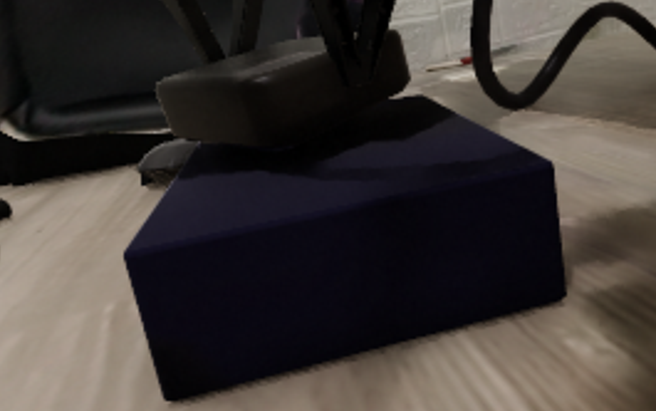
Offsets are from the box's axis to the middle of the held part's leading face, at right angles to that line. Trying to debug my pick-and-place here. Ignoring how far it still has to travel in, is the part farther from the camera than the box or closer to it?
Farther
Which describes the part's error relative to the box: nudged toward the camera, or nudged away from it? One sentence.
It's nudged away from the camera.
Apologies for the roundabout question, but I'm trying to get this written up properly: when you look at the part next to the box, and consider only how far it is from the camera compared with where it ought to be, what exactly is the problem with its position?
It's too far from the camera
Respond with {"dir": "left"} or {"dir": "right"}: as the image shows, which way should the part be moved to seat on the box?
{"dir": "right"}
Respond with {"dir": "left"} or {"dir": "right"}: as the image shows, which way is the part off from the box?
{"dir": "left"}
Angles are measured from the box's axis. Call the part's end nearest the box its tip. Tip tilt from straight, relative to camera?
4° away from the camera.
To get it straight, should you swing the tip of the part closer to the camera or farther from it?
closer
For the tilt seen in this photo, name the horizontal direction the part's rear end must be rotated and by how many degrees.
Right, 4°
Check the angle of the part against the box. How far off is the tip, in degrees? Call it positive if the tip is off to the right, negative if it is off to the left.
+4°
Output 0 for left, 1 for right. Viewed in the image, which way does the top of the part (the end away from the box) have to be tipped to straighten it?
1
